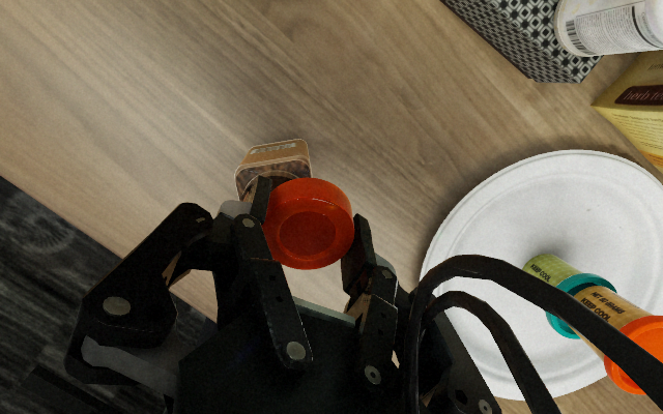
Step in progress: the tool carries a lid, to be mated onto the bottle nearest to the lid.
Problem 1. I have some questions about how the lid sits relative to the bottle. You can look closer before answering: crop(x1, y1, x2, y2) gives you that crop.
crop(170, 80, 400, 310)
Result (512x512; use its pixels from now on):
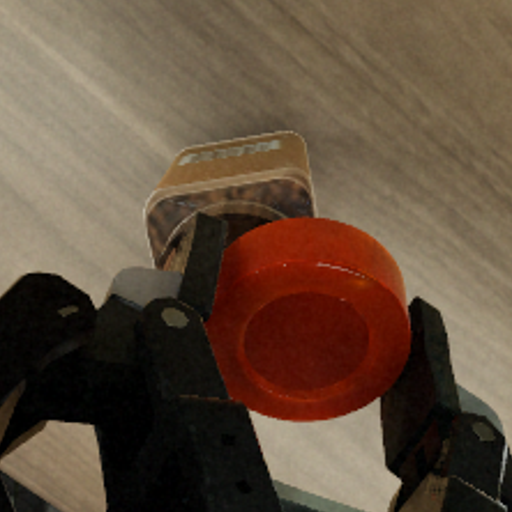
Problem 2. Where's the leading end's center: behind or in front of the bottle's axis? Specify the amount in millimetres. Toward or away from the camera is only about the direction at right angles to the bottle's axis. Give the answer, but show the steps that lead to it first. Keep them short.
Leading end at (305, 301), bottle at (235, 291)
Gap along the axis ≈ 9.0 mm
Pushed straight on, it lands at (304, 289)
Its miss has a component of 5.2 px toward the viewer
Scale that way ≈ 4.13 px/mm
Offset = 5.2 / 4.13 = 1.3 mm
=> 1.3 mm in front
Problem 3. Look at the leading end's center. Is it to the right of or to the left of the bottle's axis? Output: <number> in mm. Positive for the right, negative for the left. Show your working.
Leading end at (305, 301), bottle at (235, 291)
Gap along the axis ≈ 9.0 mm
Pushed straight on, it lands at (304, 289)
Its miss has a component of 69.0 px to the right
Scale that way ≈ 4.38 px/mm
Offset = 69.0 / 4.38 = 15.8 mm
=> 15.8
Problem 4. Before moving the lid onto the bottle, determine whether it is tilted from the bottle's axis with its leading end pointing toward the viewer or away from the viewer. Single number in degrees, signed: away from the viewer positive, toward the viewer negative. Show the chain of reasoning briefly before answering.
Leading end at (305, 301)
10 mm back along its center line: (306, 329)
If it were straight, that would be at (306, 316)
The difference has a component of 13.5 px away from the viewer
At about 4.44 px/mm, that's 13.5 / 4.44 = 3.0 mm
Its back end leans asin(3.0 / 10) = 17° that way, so its leading end points toward the viewer
=> -17
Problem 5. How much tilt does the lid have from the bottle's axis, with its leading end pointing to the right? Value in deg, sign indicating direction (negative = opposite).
-1
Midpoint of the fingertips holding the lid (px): (303, 286)
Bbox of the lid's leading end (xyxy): [204, 216, 404, 378]
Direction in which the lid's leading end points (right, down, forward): [-0.06, -0.57, 0.82]
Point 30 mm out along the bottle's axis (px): (228, 337)
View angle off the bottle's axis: 18°
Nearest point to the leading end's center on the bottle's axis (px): (233, 303)
